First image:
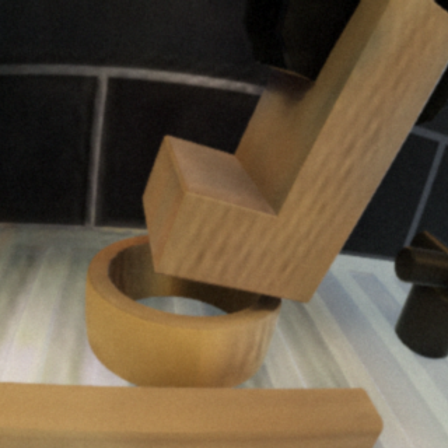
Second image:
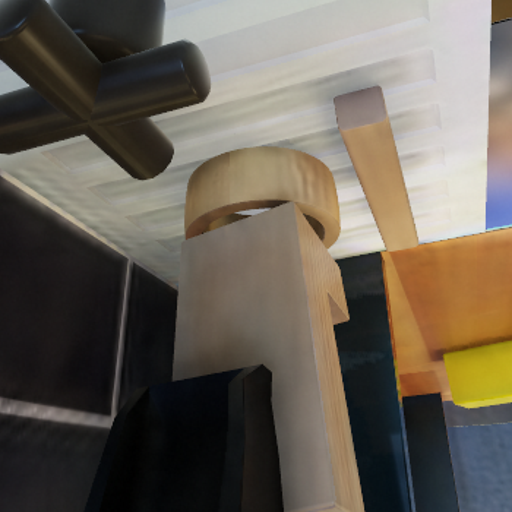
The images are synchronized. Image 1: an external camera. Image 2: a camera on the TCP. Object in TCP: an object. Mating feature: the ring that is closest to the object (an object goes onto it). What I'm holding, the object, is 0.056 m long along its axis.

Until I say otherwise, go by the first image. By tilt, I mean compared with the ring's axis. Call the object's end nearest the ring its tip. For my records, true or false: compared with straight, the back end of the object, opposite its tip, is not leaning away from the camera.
True
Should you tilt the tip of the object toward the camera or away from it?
toward
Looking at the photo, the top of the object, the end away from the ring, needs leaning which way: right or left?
left
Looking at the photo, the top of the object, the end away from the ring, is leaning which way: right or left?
right
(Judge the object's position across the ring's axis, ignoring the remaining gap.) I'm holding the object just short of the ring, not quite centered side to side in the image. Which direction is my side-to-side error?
Rightward.
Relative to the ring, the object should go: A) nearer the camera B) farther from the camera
B
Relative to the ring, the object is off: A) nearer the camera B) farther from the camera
A
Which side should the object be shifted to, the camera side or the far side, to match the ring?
The far side, 0.7 mm.
